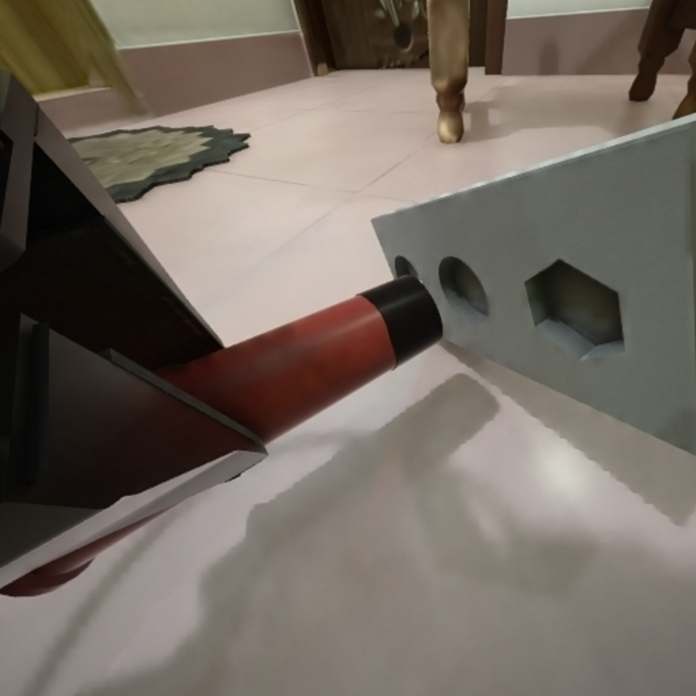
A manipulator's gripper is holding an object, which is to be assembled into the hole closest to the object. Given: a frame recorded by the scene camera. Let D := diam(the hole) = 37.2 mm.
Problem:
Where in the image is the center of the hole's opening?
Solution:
[461, 292]
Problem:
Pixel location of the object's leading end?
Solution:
[420, 309]
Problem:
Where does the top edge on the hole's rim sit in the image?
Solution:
[443, 258]
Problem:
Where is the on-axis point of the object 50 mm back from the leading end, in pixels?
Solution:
[314, 362]
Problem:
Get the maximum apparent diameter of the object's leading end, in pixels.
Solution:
76 px
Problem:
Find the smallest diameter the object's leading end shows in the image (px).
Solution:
31 px
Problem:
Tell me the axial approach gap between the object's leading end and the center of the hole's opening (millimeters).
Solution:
22.9 mm
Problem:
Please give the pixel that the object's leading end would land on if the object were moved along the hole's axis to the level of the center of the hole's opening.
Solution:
[458, 288]
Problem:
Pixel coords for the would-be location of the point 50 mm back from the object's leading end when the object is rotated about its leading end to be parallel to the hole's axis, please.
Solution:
[316, 366]
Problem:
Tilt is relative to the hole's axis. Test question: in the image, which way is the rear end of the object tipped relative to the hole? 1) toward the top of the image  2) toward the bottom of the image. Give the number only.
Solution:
1
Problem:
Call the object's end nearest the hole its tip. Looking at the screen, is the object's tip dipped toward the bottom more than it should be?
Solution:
Yes
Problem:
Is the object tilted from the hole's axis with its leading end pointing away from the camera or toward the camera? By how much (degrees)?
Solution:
Away, 4 degrees
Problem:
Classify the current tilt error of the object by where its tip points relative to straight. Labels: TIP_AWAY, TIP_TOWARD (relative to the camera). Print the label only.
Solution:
TIP_AWAY
